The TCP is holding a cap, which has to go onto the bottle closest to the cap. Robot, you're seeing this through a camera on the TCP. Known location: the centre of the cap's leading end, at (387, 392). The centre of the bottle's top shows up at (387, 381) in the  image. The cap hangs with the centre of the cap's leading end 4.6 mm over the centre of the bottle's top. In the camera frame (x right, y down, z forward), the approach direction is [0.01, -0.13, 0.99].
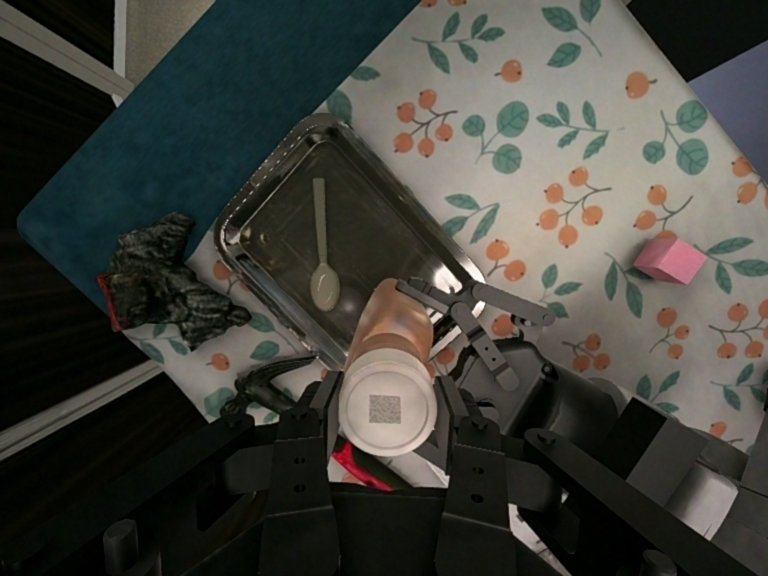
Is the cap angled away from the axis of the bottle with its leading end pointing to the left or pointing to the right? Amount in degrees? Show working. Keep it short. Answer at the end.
Leading end at (387, 392)
10 mm back along its center line: (387, 402)
If it were straight, that would be at (387, 402)
The difference has a component of 0.3 px to the left
At about 2.35 px/mm, that's 0.3 / 2.35 = 0.1 mm
Its back end leans asin(0.1 / 10) = 1° that way, so its leading end points to the right
Final answer: Right, 1 degree

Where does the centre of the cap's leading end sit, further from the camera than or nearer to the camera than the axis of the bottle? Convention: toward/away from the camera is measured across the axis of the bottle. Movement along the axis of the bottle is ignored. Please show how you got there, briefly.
Leading end at (387, 392), bottle at (387, 381)
Gap along the axis ≈ 4.6 mm
Pushed straight on, it lands at (387, 388)
Its miss has a component of 6.5 px further from the camera
Scale that way ≈ 2.05 px/mm
Offset = 6.5 / 2.05 = 3.2 mm
Final answer: Further

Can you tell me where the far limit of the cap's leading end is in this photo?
(387, 434)

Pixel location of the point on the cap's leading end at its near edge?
(387, 347)

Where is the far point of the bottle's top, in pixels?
(387, 419)

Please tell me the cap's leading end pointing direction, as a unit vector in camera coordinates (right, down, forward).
[0.02, -0.13, 0.99]

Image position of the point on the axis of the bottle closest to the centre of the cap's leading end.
(387, 385)

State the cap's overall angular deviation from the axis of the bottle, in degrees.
1 degree
